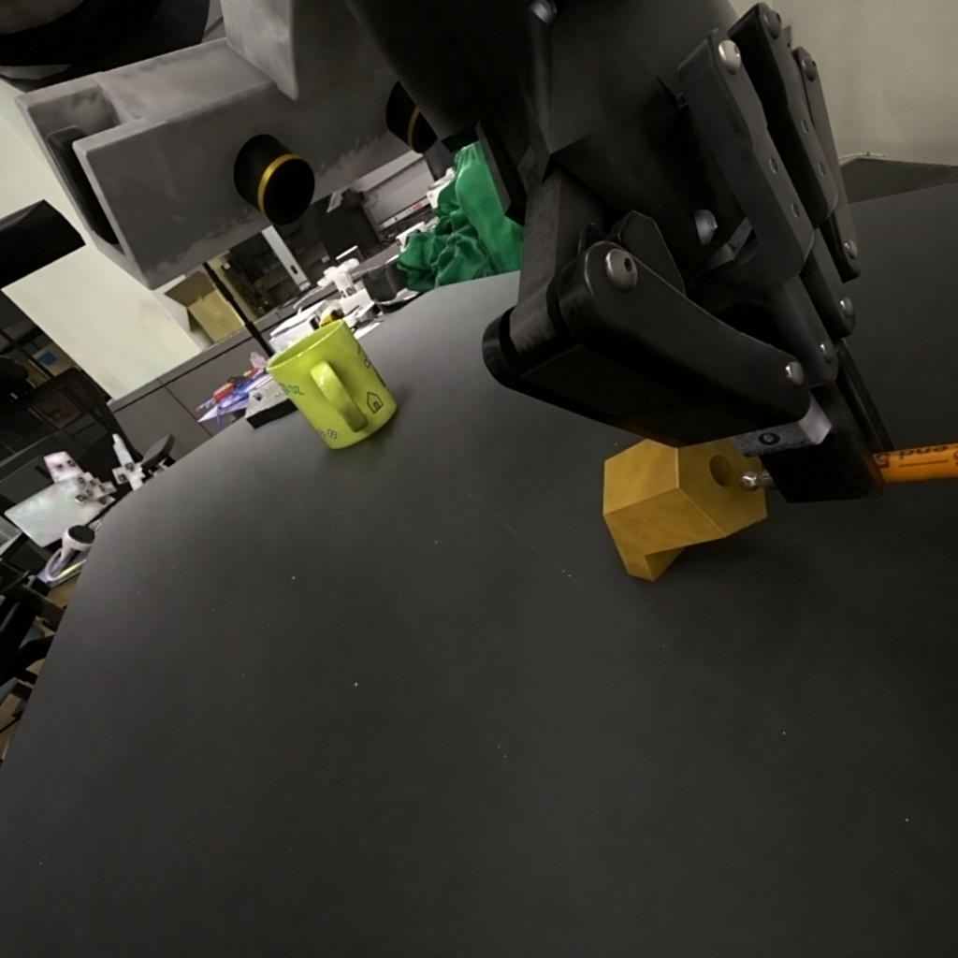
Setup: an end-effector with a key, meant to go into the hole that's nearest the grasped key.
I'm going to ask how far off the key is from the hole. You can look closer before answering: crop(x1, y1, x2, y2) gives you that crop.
crop(680, 450, 780, 550)
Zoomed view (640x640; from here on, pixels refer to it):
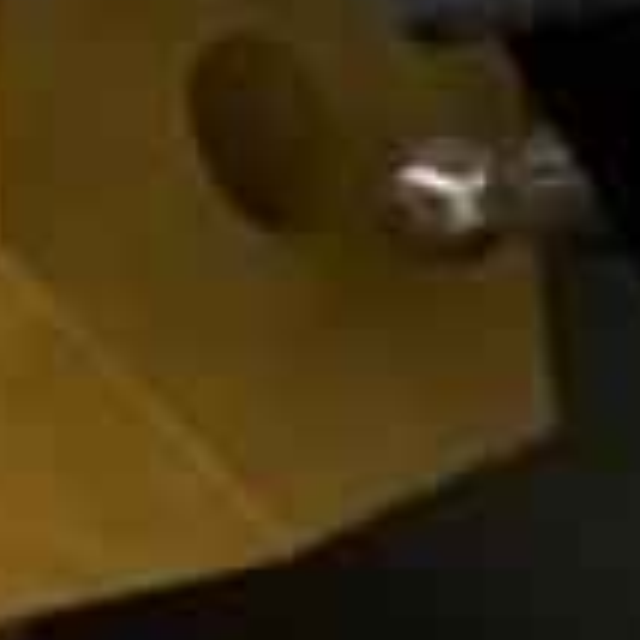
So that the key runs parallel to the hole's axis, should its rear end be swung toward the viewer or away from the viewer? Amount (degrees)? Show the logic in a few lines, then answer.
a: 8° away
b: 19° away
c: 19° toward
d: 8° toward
If it were straight, the key would be seen about 56° from end-on
It's seen about 64° from end-on
Its rear end leans 64 - 56 = 8° away from the viewer, so its leading end points toward the viewer
So: d
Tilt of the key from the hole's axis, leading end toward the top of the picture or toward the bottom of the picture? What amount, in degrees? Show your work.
Leading end at (396,208)
10 mm back along its center line: (616,184)
If it were straight, that would be at (588,145)
The difference has a component of 47.3 px toward the bottom of the picture
At about 21.91 px/mm, that's 47.3 / 21.91 = 2.2 mm
Its rear end leans asin(2.2 / 10) = 13° that way, so its leading end points toward the top of the picture
So: Up, 13°
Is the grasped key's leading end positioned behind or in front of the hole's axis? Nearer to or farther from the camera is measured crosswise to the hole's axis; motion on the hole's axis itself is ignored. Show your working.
Leading end at (396,208), hole at (270,134)
Gap along the axis ≈ 2.5 mm
Pushed straight in, it lands at (352,222)
Its miss has a component of 38.5 px away from the viewer
Scale that way ≈ 12.76 px/mm
Offset = 38.5 / 12.76 = 3.0 mm
So: Behind
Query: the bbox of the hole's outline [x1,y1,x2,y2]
[188, 32, 350, 239]
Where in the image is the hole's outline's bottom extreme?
(316,237)
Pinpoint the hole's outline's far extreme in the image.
(336,112)
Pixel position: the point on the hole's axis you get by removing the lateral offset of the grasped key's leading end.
(313,118)
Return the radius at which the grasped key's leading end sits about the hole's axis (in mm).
6.2 mm
